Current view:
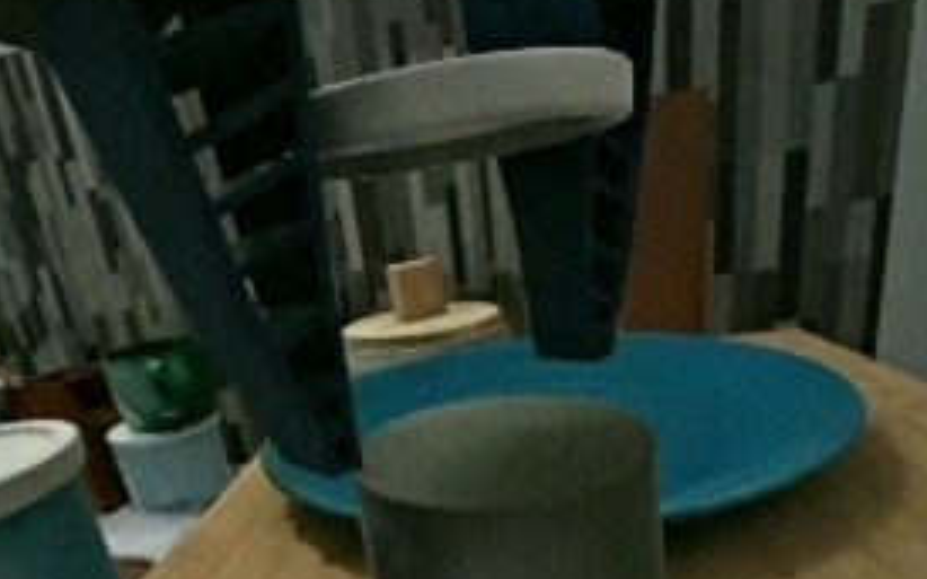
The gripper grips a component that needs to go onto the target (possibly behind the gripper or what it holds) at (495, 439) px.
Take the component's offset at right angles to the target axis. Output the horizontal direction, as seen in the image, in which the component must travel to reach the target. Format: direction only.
right
